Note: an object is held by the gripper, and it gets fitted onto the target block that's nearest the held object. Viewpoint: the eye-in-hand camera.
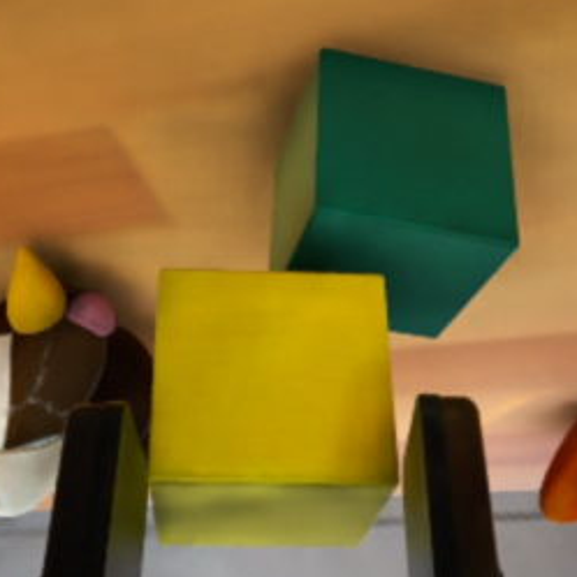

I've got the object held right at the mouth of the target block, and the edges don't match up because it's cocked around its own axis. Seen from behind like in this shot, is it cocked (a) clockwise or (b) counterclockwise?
b
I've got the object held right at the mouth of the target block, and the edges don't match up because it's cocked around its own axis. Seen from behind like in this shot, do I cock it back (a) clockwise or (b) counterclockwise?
a
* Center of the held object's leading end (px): (265, 322)
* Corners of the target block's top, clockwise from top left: (314, 208), (523, 246), (437, 341), (263, 313)
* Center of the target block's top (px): (383, 282)
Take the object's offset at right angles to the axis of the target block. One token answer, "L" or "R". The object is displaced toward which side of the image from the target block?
L
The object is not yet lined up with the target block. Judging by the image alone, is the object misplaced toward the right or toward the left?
Toward the left
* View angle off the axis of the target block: 58.9°
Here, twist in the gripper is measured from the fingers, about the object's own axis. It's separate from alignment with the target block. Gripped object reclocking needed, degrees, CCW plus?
+5.8°
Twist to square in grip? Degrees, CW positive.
-5.8°
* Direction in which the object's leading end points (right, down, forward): [-0.01, -0.89, 0.45]
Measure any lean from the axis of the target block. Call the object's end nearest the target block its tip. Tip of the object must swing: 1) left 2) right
2
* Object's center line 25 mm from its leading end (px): (266, 490)
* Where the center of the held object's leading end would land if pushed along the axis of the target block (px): (267, 276)
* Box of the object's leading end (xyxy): [158, 265, 384, 368]
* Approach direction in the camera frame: [0.05, -0.89, 0.44]
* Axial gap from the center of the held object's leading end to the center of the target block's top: 8 mm
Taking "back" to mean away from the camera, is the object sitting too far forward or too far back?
too far forward
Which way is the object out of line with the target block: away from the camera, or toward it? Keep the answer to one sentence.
It is out of line toward the camera.
